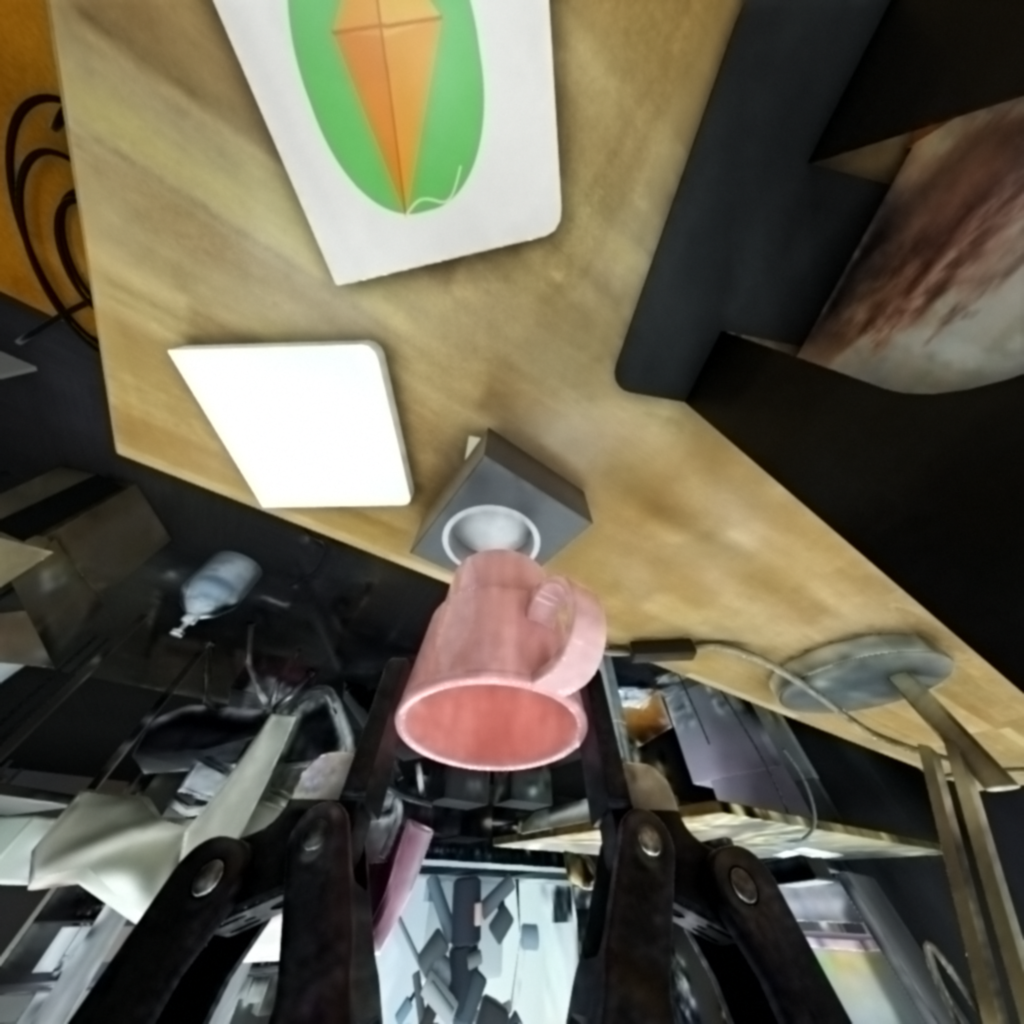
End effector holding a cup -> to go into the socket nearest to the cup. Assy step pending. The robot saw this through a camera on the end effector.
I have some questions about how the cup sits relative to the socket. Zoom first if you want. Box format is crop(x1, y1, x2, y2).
crop(300, 420, 700, 820)
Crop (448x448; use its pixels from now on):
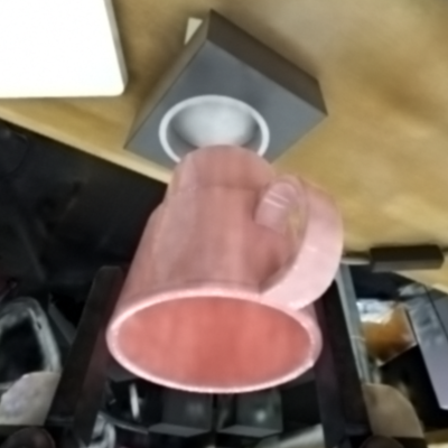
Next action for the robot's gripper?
Swing the cup's rear end 6 deg away from the camera, pivoting on its leading end. Shift the cup 6.4 mm left and 6.7 mm away from the camera. Then slide it straight in.
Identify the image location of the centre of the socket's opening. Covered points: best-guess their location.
(214, 138)
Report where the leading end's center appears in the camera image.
(224, 184)
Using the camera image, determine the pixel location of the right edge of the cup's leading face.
(276, 187)
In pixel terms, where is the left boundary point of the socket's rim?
(165, 135)
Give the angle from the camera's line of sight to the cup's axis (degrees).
46 deg
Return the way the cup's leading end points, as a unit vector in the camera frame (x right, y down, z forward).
[0.01, -0.54, 0.84]
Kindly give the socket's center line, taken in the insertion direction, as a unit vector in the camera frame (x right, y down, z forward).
[0.01, -0.63, 0.78]
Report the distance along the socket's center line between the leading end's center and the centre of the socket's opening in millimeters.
34.9 mm
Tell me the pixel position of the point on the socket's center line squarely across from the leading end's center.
(209, 192)
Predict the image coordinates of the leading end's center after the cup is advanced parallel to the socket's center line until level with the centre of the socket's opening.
(226, 130)
